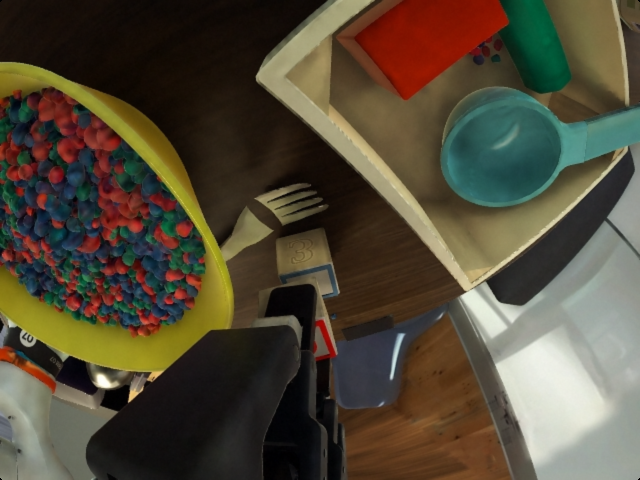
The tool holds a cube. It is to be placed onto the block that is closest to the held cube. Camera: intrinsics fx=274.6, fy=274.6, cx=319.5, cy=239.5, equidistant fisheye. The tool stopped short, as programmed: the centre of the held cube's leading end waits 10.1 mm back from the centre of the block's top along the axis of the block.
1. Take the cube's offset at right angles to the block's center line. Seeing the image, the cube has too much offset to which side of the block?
The left

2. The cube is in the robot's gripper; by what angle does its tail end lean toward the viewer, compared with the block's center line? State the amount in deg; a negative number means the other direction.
12

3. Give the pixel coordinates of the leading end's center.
(294, 303)

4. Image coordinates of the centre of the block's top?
(310, 287)

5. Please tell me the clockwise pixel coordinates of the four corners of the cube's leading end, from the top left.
(258, 290), (315, 274), (328, 314), (277, 327)

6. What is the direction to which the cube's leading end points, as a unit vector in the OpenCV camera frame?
[-0.15, -0.50, 0.85]

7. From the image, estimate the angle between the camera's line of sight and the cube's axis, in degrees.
43

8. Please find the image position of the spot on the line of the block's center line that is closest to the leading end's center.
(313, 301)
